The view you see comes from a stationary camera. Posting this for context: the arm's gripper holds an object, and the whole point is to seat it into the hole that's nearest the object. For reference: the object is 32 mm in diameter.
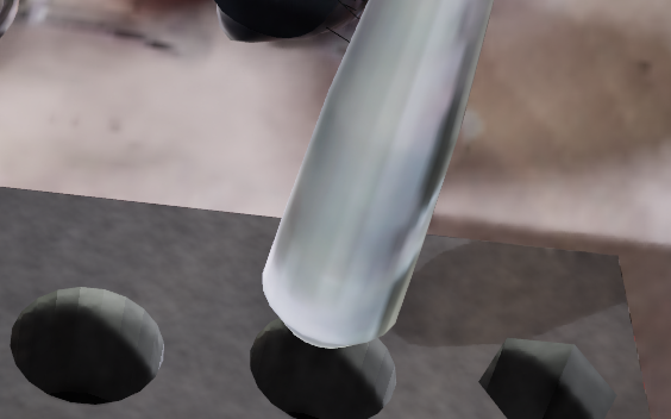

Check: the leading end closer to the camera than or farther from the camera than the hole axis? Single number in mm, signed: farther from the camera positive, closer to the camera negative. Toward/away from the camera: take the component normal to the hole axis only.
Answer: 3.0
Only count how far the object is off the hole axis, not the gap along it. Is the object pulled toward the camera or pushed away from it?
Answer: pushed
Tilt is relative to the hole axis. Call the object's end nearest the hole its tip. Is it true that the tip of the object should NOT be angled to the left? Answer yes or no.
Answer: yes
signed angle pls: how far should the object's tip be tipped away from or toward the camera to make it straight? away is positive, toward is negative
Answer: +3°
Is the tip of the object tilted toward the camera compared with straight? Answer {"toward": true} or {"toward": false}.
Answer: {"toward": true}
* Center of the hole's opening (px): (323, 366)
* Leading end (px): (322, 317)
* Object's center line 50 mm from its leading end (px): (379, 156)
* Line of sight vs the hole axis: 42°
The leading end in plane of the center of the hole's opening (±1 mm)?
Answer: No
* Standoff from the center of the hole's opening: 13.1 mm
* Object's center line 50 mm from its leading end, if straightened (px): (367, 161)
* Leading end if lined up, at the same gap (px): (334, 330)
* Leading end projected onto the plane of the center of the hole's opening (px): (312, 353)
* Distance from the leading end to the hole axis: 4.5 mm
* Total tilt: 4°
